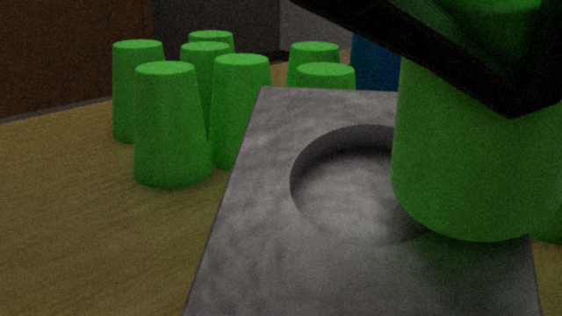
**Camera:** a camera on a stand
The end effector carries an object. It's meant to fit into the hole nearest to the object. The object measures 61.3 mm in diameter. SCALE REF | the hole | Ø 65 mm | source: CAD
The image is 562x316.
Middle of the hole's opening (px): (370, 178)
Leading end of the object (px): (473, 171)
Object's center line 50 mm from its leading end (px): (485, 68)
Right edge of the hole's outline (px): (454, 191)
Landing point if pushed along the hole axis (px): (469, 188)
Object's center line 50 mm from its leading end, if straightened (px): (502, 59)
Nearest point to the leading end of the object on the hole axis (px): (370, 162)
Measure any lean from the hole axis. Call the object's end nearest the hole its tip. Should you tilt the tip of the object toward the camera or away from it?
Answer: toward
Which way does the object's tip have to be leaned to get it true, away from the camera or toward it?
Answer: Toward
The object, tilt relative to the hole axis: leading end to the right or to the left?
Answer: Right
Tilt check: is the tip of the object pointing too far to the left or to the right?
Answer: right
